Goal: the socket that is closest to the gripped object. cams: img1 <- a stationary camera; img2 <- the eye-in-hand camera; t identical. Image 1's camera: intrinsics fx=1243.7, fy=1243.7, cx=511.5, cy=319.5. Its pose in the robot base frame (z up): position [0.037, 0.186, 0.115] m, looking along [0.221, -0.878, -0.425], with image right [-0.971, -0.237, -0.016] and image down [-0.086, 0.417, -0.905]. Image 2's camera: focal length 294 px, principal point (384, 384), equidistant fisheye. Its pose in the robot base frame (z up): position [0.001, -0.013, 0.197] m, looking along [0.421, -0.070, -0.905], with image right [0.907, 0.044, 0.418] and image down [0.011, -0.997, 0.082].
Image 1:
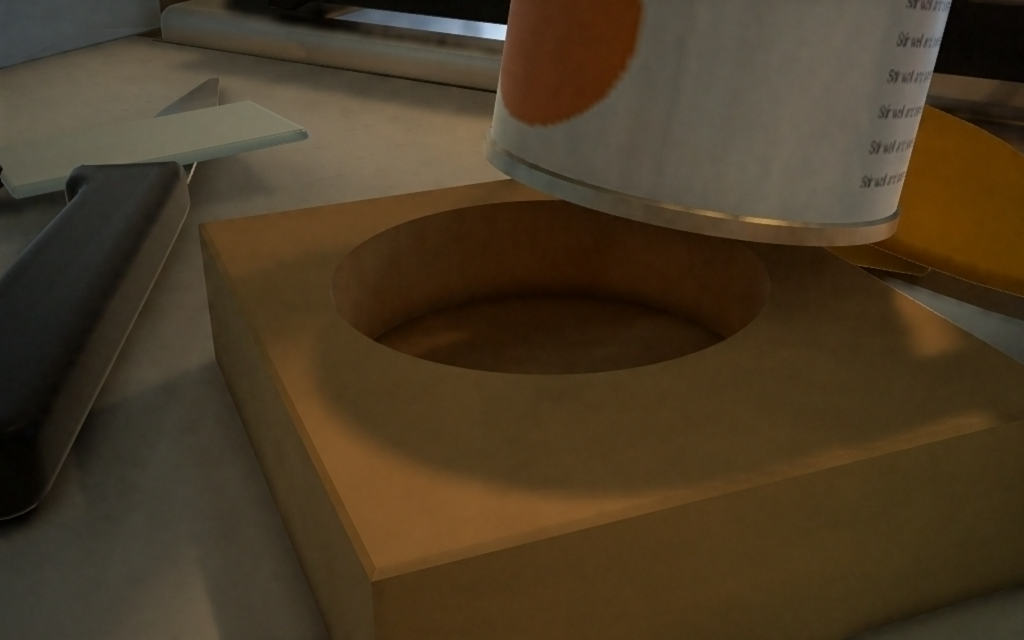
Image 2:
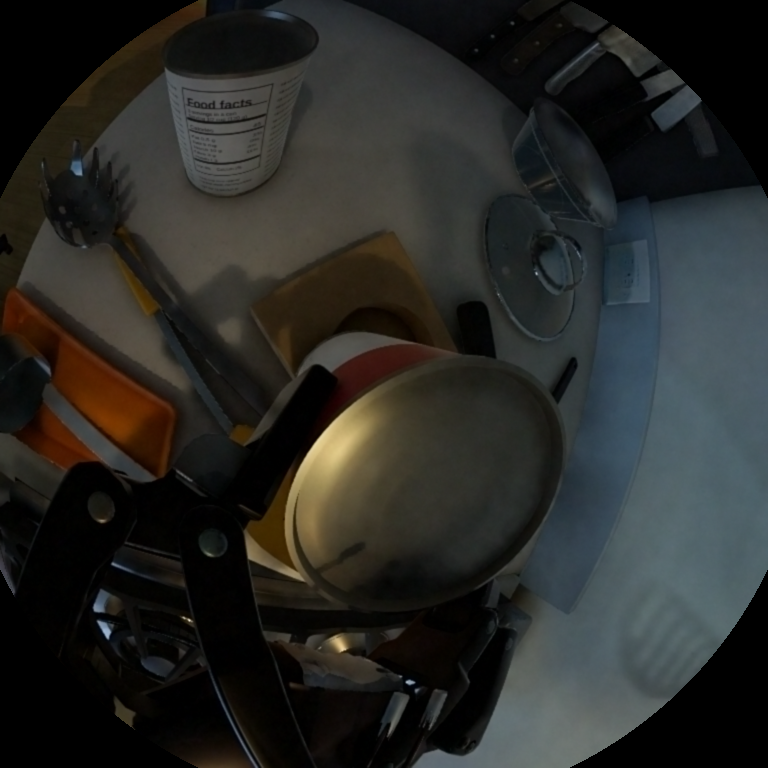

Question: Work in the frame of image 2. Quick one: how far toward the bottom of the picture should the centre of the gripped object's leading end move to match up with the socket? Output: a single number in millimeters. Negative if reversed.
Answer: -23.3
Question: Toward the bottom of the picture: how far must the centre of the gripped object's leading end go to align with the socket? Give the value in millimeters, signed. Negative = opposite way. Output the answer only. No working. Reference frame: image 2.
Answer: -23.3
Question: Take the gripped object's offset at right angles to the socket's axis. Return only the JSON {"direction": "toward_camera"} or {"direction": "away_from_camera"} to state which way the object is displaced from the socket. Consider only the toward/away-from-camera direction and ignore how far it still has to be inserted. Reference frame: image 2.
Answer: {"direction": "toward_camera"}
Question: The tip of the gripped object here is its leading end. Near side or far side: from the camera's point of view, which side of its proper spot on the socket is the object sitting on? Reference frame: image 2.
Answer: Near side
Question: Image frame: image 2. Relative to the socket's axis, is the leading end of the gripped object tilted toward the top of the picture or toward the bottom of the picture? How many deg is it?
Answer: Up, 9°
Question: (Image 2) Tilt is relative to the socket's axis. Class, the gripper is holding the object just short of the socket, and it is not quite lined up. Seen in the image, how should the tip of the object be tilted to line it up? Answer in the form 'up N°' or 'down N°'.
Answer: down 9°
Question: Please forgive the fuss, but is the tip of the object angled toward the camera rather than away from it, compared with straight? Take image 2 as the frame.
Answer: No
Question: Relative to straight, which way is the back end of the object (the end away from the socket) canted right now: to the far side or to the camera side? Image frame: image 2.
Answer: Camera side
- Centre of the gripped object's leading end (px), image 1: (687, 182)
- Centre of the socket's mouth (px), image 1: (548, 273)
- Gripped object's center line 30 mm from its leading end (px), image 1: (721, 16)
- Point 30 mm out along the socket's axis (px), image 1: (548, 108)
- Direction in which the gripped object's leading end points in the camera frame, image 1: [-0.16, 0.93, 0.33]
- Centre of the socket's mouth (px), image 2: (386, 362)
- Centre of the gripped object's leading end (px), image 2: (358, 397)
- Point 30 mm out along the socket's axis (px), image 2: (409, 363)
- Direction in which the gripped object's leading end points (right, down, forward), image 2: [-0.27, -0.22, 0.94]
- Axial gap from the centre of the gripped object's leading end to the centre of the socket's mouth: 11.6 mm
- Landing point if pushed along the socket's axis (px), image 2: (352, 394)
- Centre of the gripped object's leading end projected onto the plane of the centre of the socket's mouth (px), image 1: (684, 240)
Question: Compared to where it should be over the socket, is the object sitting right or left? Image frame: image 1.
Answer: right
